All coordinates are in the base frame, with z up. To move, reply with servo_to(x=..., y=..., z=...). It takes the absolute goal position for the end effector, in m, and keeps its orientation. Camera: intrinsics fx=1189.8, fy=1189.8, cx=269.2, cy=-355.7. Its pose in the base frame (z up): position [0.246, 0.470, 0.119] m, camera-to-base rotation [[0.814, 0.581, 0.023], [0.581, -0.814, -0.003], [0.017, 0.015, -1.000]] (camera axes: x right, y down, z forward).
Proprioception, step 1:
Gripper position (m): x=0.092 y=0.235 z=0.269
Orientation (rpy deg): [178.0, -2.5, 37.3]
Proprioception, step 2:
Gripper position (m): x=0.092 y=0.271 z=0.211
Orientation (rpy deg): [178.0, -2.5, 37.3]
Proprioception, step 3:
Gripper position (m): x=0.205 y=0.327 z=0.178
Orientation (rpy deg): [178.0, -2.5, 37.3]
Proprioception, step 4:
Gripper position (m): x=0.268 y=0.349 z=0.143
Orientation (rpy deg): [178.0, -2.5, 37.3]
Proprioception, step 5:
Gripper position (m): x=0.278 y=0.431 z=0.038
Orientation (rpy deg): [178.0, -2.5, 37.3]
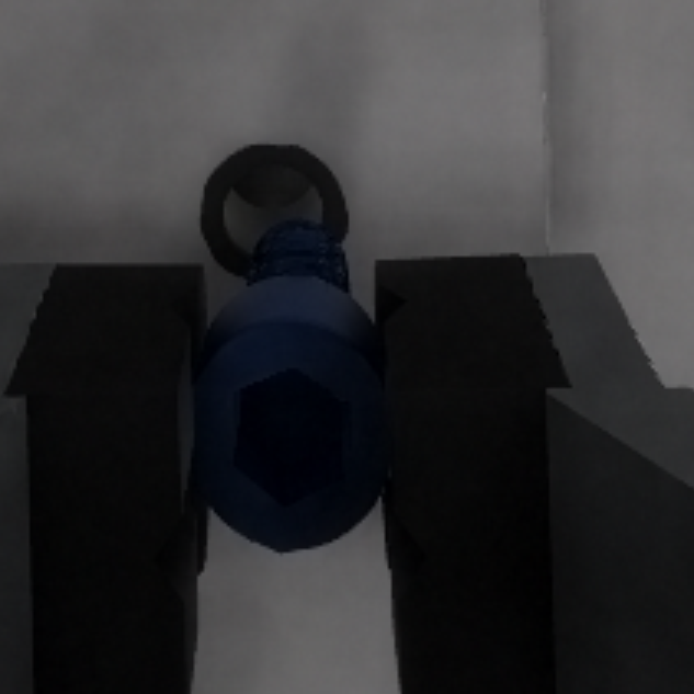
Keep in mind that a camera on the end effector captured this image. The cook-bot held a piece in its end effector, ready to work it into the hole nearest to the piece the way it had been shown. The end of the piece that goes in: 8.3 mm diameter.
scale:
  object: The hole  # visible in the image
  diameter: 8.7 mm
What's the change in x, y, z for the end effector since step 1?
x=0.186 y=0.196 z=-0.231

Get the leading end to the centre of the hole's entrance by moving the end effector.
servo_to(x=0.275, y=0.431, z=0.033)

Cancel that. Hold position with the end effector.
servo_to(x=0.278, y=0.431, z=0.038)
